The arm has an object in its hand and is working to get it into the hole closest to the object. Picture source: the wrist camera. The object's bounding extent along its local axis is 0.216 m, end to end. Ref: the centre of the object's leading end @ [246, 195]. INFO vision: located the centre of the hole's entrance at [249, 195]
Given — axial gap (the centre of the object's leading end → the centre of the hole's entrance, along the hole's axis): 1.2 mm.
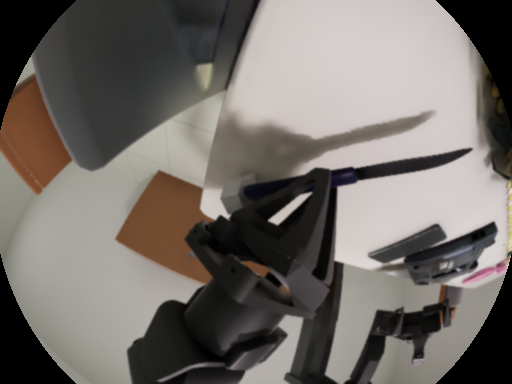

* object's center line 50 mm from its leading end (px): [288, 187]
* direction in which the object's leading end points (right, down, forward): [-0.78, 0.15, 0.60]
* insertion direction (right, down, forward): [-0.82, 0.16, 0.55]
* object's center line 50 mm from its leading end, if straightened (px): [290, 187]
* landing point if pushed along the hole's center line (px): [245, 195]

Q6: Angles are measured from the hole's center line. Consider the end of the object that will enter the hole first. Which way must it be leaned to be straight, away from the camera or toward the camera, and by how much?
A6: Toward the camera, 4°

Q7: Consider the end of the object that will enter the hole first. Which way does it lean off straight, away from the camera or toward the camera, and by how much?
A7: Away from the camera, 4°

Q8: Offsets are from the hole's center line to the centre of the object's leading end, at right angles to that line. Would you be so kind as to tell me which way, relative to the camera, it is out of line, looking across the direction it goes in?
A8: Toward the camera

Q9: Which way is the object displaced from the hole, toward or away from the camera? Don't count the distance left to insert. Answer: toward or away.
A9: toward
